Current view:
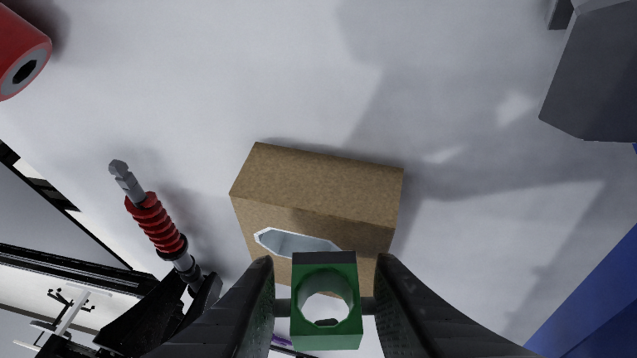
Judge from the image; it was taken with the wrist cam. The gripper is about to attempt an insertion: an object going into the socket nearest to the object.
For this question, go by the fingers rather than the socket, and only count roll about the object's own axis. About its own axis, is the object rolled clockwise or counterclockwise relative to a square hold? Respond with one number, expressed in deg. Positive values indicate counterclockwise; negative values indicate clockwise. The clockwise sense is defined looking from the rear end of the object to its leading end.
1

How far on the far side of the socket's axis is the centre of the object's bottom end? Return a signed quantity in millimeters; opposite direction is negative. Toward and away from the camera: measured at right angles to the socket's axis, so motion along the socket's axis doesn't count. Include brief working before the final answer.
Leading end at (324, 263), socket at (300, 248)
Gap along the axis ≈ 10.0 mm
Pushed straight in, it lands at (330, 239)
Its miss has a component of 17.0 px toward the camera
Scale that way ≈ 1.14 px/mm
Offset = 17.0 / 1.14 = 14.9 mm
Answer: -14.9

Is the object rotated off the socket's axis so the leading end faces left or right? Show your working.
Leading end at (324, 263)
20 mm back along its center line: (325, 319)
If it were straight, that would be at (309, 317)
The difference has a component of 16.0 px right
At about 3.02 px/mm, that's 16.0 / 3.02 = 5.3 mm
Its rear end leans asin(5.3 / 20) = 15° that way, so its leading end points left
Answer: left

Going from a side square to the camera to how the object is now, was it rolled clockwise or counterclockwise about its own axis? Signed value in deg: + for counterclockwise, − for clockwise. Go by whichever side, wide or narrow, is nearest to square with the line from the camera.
-1

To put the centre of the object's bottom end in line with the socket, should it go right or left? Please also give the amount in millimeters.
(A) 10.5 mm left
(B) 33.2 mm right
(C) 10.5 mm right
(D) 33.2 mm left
A
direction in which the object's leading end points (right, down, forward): [-0.02, -0.78, 0.62]
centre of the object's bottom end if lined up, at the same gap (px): (293, 270)
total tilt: 16°
